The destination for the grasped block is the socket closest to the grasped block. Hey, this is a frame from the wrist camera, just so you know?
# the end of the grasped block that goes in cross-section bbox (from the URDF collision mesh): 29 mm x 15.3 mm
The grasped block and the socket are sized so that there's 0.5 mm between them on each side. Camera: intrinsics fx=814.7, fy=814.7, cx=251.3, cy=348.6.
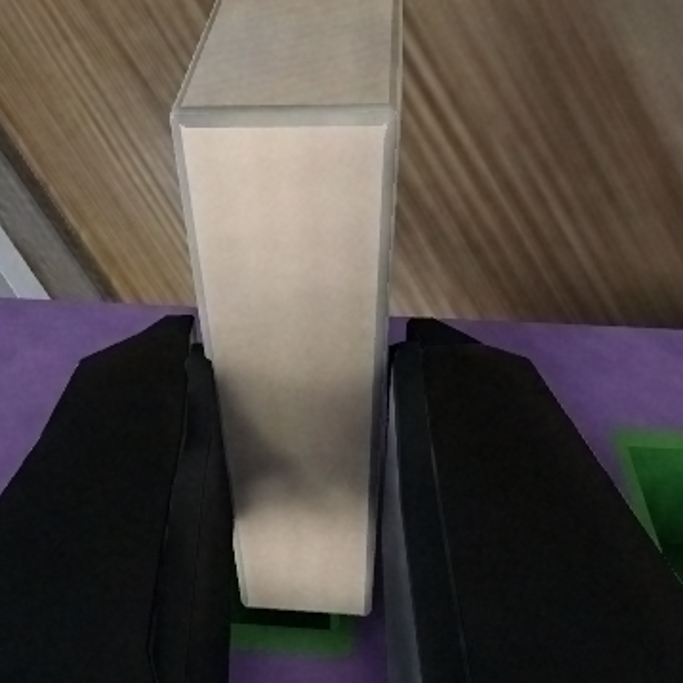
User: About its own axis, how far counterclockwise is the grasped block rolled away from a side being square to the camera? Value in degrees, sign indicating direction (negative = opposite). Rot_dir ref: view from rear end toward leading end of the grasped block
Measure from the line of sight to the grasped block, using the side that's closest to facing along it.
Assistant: -5
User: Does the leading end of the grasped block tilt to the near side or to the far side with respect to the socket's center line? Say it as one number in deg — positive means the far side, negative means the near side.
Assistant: -1
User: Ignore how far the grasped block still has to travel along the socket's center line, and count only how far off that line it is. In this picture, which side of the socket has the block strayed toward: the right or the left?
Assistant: It has strayed toward the right.
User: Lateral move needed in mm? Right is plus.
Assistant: -4.6 mm
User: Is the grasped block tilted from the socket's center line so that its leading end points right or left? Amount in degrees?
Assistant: 4° right
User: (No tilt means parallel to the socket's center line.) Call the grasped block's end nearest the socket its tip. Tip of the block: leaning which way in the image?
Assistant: Right
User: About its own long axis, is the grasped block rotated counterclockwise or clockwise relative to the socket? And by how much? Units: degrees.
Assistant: 2° clockwise
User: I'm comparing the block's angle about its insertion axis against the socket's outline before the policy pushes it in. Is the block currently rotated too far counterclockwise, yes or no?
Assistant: No.
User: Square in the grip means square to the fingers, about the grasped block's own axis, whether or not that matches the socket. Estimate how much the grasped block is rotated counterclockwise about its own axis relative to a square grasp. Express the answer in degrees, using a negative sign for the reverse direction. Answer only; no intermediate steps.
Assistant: -5
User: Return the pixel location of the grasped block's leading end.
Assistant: (314, 510)
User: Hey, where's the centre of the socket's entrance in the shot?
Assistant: (278, 515)
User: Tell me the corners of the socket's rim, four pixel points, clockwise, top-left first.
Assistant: (226, 423), (342, 429), (342, 630), (199, 620)
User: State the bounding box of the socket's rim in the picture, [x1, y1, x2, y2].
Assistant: [199, 423, 342, 630]
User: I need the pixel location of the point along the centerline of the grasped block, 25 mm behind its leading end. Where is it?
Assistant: (310, 366)
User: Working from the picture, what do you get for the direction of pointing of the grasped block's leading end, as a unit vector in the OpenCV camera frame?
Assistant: [0.07, 0.74, 0.67]
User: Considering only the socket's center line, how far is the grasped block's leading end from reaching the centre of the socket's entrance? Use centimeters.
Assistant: 0.13 cm
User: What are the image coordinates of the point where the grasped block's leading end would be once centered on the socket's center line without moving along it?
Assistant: (278, 509)
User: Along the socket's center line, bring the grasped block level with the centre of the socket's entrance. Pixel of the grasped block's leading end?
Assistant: (314, 516)
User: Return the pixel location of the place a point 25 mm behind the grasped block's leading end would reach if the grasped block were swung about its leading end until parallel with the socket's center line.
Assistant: (325, 371)
